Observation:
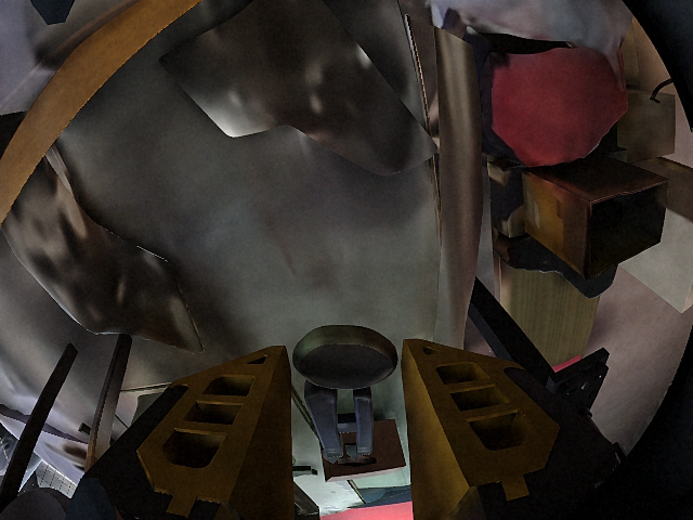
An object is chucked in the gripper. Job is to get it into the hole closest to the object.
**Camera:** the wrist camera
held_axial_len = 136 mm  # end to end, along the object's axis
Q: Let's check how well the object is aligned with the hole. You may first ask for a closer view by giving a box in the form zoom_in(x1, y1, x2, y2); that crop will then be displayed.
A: zoom_in(260, 330, 450, 520)
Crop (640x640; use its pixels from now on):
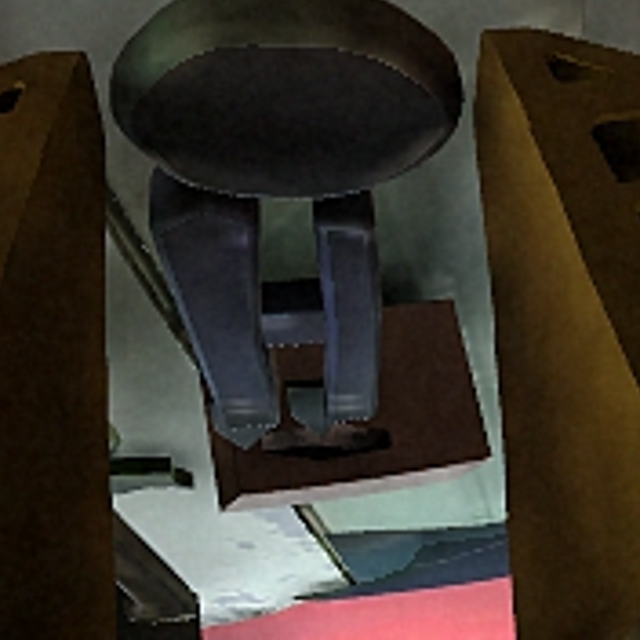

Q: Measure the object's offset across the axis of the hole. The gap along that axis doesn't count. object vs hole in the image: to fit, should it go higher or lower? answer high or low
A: high

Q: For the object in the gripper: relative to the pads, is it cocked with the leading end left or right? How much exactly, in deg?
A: Right, 0.5°

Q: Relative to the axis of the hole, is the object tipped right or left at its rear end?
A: Left

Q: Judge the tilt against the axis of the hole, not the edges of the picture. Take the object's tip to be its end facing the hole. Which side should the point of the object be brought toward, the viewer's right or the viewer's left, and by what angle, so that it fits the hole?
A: The viewer's left, 15.5°

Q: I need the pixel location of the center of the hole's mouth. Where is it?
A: [328, 442]

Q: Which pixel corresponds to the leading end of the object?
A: [284, 441]

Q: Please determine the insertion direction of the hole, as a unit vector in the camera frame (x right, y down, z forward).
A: [-0.23, 0.73, 0.64]

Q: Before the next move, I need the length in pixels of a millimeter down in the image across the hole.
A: 4.4

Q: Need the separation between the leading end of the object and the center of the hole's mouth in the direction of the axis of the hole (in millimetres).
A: 24 mm

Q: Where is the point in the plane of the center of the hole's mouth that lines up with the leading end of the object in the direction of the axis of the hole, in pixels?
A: [257, 465]

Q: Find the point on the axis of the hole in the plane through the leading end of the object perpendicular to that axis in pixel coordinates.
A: [360, 415]

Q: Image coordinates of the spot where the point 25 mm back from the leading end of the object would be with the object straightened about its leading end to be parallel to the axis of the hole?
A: [318, 408]
